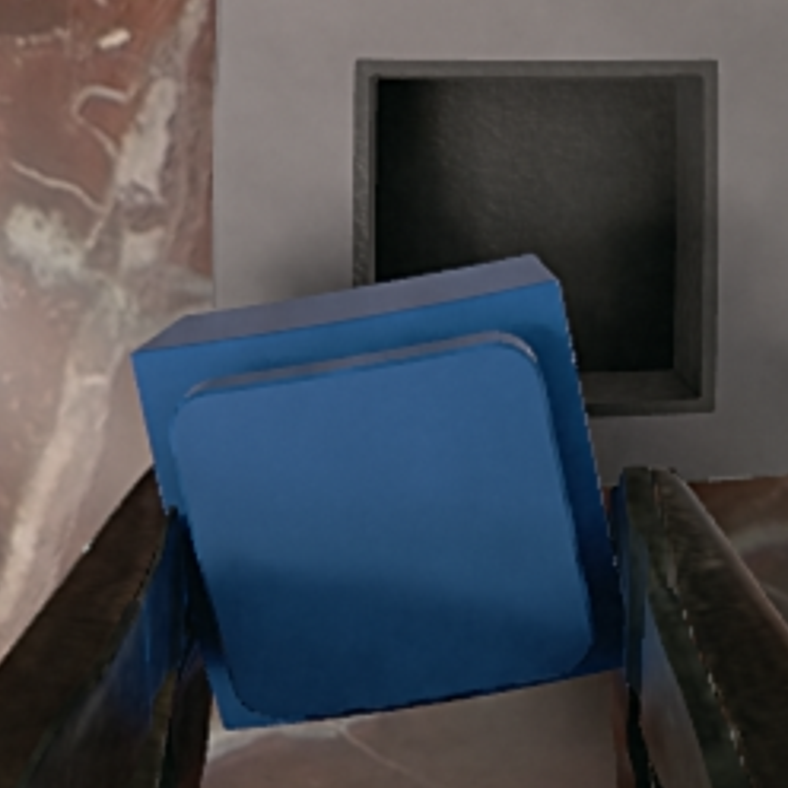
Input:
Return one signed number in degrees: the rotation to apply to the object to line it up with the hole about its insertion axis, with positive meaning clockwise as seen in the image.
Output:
12

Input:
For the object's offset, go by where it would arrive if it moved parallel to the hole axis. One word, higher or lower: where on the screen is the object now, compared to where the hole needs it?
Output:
lower

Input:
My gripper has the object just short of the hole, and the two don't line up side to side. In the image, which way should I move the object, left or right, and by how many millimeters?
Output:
Right, 13.9 mm

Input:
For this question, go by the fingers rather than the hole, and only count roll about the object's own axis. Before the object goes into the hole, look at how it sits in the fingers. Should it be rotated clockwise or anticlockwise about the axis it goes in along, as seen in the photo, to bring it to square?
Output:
It should be rotated clockwise.

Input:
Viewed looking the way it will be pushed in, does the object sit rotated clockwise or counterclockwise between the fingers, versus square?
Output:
counterclockwise

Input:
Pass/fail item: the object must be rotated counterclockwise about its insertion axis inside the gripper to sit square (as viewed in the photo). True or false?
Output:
False
